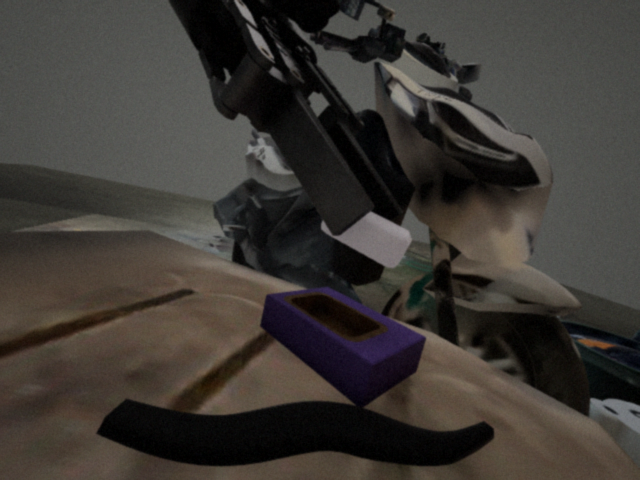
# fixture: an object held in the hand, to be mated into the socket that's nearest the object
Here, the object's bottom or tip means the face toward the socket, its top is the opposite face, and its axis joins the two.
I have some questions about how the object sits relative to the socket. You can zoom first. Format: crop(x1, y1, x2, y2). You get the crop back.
crop(280, 170, 460, 350)
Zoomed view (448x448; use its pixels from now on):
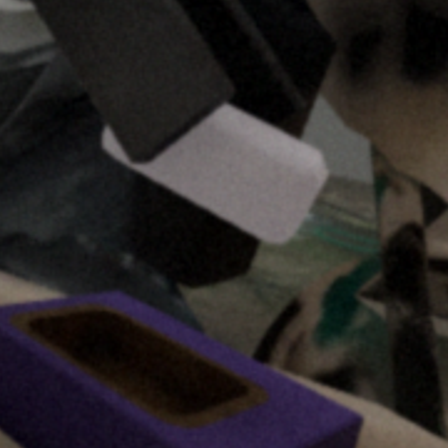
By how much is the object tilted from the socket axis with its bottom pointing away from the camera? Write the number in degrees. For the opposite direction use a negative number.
7
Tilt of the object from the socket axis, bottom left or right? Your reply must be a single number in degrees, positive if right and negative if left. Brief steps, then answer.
Bottom at x=198, y=188
10 mm back along its center line: x=221, y=144
If it were straight, that would be at x=210, y=139
The difference has a component of 11.5 px right
At about 5.22 px/mm, that's 11.5 / 5.22 = 2.2 mm
Its top leans asin(2.2 / 10) = 13° that way, so its bottom points left
Final answer: -13
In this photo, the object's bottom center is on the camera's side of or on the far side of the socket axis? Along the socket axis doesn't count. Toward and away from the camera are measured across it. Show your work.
Bottom at x=198, y=188, socket at x=134, y=355
Gap along the axis ≈ 33.8 mm
Pushed straight in, it lands at x=159, y=348
Its miss has a component of 13.3 px away from the camera
Scale that way ≈ 1.87 px/mm
Offset = 13.3 / 1.87 = 7.1 mm
Final answer: far side
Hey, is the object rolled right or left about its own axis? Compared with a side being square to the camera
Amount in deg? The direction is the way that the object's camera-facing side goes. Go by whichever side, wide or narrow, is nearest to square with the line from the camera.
left, 8°
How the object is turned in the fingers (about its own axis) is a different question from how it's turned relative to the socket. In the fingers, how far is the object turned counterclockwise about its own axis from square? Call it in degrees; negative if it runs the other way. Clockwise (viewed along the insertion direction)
15
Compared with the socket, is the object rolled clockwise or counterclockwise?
counterclockwise
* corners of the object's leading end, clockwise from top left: x=92, y=150, x=134, y=137, x=295, y=224, x=279, y=254
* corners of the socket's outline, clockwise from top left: x=16, y=321, x=106, y=308, x=259, y=390, x=173, y=420
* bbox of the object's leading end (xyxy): [92, 137, 295, 254]
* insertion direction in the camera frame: [-0.21, 0.96, 0.15]
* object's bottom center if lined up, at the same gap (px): x=174, y=188
